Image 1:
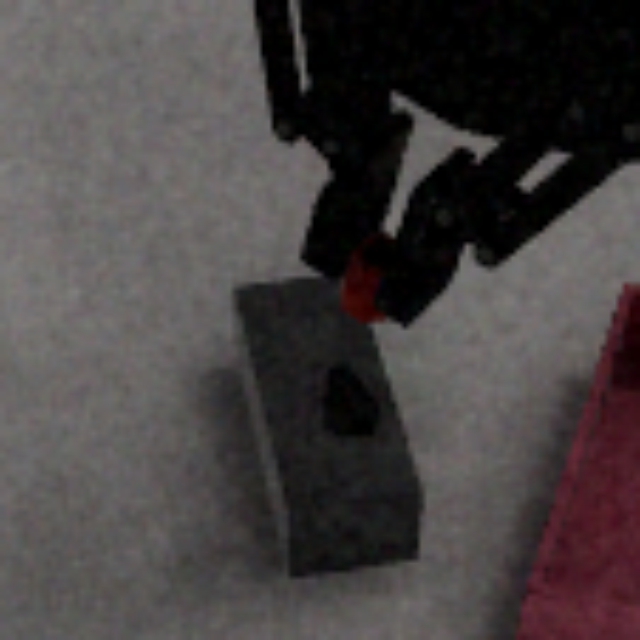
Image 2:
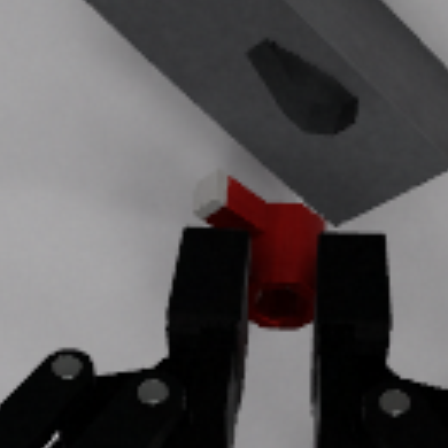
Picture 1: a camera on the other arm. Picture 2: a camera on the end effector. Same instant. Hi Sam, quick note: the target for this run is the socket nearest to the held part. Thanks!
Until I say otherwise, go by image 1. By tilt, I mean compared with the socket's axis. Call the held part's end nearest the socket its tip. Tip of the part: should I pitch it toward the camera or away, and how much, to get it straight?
Toward, 6°

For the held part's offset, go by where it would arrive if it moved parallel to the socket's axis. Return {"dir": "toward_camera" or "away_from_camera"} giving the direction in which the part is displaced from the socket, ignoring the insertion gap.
{"dir": "away_from_camera"}

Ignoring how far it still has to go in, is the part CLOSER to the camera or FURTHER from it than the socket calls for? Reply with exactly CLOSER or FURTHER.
FURTHER

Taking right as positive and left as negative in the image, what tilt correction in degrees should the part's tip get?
8°

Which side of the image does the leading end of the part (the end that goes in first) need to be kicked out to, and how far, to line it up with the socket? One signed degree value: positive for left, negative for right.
-8°

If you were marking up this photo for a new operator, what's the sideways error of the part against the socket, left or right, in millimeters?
Right, 2.5 mm

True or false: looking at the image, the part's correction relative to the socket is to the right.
False
